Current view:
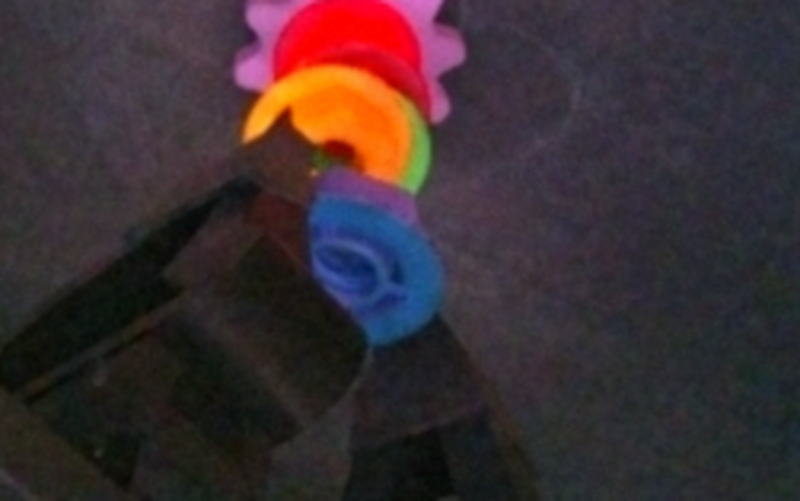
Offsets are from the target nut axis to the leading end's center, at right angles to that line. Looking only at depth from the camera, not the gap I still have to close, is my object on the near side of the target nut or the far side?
It's on the near side.
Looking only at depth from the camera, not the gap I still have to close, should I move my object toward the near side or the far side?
Toward the far side.
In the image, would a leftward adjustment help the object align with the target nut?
Yes
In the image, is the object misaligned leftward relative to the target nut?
No
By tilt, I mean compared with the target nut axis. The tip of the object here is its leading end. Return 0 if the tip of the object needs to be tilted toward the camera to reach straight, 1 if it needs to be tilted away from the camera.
1
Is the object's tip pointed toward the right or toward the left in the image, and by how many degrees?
Toward the right, 15°
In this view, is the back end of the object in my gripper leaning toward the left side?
Yes
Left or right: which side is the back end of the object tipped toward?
Left
